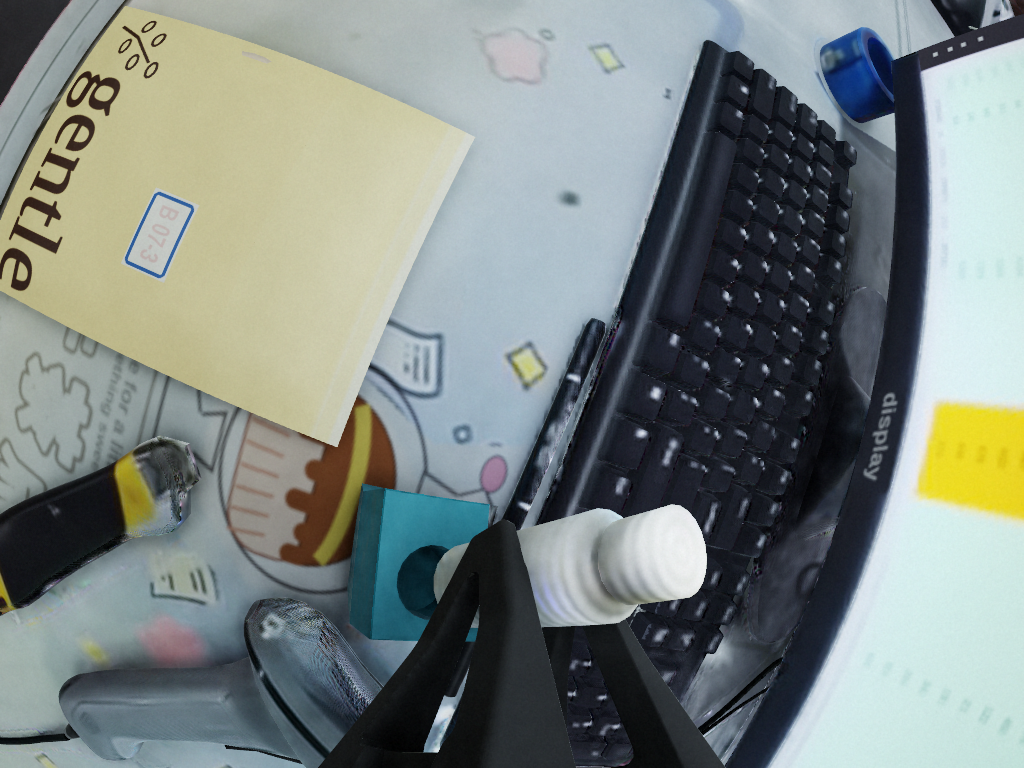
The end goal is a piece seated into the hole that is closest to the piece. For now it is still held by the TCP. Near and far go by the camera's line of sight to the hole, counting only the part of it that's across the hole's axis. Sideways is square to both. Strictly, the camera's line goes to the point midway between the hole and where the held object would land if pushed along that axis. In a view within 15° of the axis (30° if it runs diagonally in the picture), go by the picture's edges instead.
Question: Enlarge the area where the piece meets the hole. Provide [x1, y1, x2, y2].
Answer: [300, 348, 720, 768]
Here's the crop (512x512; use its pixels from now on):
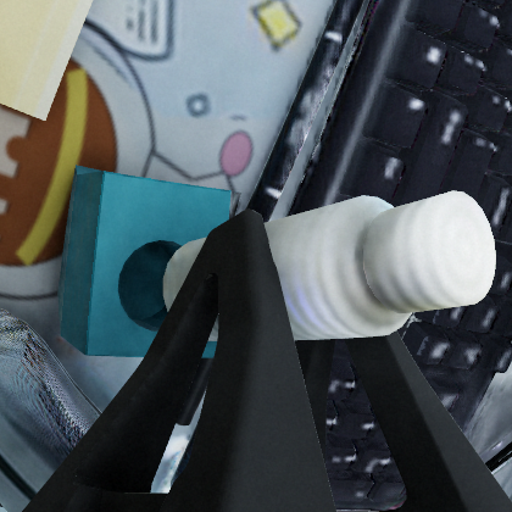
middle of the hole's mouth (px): (162, 286)
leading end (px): (204, 290)
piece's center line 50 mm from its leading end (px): (342, 271)
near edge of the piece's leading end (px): (161, 278)
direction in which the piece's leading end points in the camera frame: [-0.60, 0.38, 0.70]
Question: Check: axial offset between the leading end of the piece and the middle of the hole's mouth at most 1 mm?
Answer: no
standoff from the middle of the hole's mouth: 26 mm
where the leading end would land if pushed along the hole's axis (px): (164, 280)
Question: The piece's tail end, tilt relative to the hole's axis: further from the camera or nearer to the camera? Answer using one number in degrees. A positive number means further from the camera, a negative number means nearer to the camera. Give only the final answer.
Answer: 2
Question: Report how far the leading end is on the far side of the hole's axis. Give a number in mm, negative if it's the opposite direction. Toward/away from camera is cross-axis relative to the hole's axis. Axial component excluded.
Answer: 0
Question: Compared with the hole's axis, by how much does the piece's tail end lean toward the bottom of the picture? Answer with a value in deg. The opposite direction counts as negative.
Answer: -11
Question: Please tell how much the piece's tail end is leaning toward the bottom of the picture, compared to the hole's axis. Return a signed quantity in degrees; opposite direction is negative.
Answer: -11
